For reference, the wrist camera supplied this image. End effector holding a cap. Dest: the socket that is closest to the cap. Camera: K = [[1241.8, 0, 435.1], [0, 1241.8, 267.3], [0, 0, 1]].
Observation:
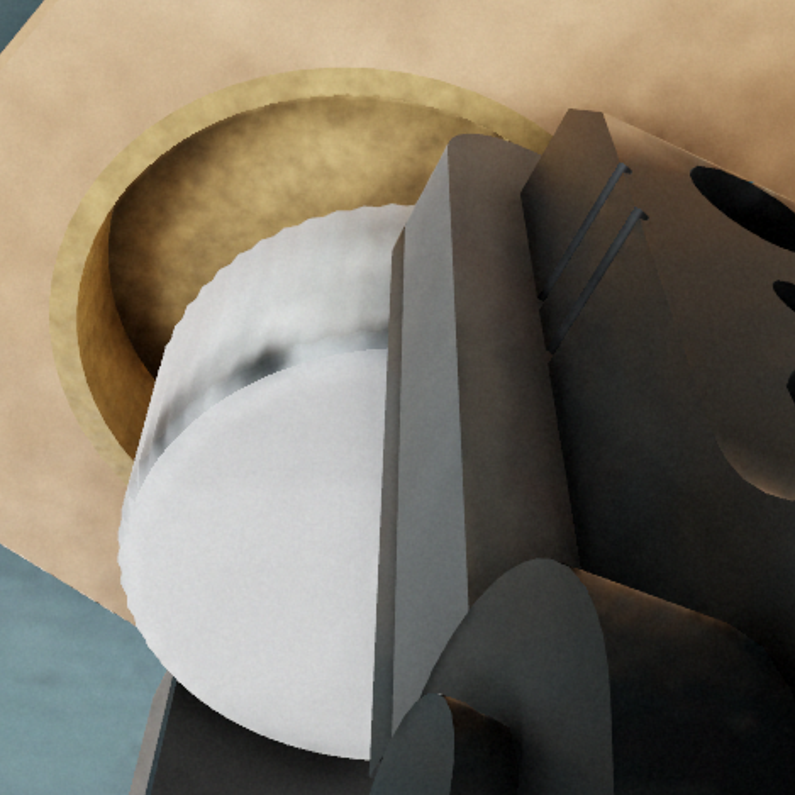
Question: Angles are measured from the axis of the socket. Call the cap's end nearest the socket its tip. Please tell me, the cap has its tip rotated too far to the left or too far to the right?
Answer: Too far to the left.

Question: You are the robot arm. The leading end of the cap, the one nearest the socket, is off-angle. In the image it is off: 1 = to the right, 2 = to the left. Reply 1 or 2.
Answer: 2

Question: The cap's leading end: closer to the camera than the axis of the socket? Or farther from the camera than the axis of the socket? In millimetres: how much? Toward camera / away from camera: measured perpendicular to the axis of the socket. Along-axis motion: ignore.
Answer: farther, 1.4 mm

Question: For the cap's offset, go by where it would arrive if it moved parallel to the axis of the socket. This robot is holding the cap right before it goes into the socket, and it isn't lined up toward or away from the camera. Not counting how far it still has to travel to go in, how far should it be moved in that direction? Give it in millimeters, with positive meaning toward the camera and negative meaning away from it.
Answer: +1.4 mm

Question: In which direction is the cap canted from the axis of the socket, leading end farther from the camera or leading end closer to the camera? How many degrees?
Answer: 0°

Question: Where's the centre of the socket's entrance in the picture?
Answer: [353, 351]

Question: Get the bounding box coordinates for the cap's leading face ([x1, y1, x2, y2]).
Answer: [160, 194, 639, 583]

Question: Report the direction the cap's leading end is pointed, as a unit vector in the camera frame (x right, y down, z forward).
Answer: [-0.04, -0.51, 0.86]

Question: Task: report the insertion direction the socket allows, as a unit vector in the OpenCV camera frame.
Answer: [-0.01, -0.50, 0.87]

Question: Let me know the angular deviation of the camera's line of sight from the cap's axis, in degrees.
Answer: 37°

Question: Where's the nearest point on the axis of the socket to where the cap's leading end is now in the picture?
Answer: [350, 387]

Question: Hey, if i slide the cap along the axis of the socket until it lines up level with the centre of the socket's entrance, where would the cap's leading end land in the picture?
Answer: [402, 371]
